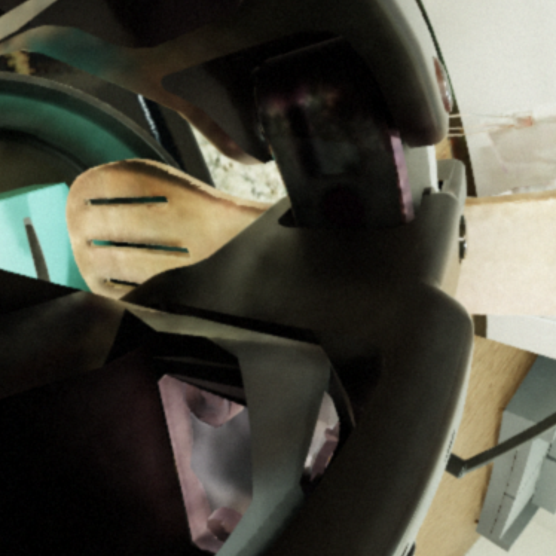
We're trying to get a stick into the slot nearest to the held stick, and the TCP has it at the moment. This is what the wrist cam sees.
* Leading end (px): [72, 240]
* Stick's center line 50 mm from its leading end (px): [161, 246]
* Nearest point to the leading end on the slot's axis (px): [77, 286]
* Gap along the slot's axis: 27.9 mm
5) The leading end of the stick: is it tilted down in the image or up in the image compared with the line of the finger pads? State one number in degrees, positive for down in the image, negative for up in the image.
0
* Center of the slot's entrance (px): [43, 277]
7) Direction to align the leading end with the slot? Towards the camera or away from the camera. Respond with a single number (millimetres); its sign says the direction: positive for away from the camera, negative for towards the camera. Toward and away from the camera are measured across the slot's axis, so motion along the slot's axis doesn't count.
7.0
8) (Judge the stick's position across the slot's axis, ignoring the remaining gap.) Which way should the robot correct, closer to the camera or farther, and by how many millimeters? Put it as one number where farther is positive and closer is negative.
+7.0 mm
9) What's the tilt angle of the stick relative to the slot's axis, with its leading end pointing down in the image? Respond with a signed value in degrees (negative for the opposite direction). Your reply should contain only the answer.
1
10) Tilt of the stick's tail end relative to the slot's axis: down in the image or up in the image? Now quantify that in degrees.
Up, 1°
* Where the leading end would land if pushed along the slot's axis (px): [38, 236]
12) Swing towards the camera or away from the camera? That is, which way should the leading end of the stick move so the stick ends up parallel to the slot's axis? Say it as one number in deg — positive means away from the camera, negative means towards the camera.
0
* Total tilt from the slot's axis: 1°
